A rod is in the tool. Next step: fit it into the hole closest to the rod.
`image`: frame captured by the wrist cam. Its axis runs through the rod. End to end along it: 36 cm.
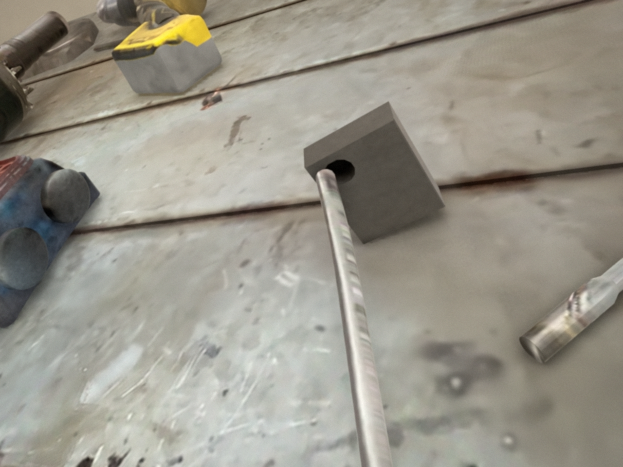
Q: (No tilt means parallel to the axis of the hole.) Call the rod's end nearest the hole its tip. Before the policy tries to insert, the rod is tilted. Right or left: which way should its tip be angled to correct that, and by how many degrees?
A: Right, 2 degrees

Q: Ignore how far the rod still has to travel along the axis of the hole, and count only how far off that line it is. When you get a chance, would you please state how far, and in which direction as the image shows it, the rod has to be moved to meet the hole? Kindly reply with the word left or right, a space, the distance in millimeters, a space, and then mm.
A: right 7 mm

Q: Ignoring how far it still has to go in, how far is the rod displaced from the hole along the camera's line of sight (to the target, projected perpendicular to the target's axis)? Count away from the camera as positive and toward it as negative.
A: -2 mm

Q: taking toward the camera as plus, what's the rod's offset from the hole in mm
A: +2 mm

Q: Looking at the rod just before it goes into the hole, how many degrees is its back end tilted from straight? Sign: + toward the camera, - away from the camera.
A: -4°

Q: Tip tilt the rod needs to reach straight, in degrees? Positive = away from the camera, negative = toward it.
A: +4°
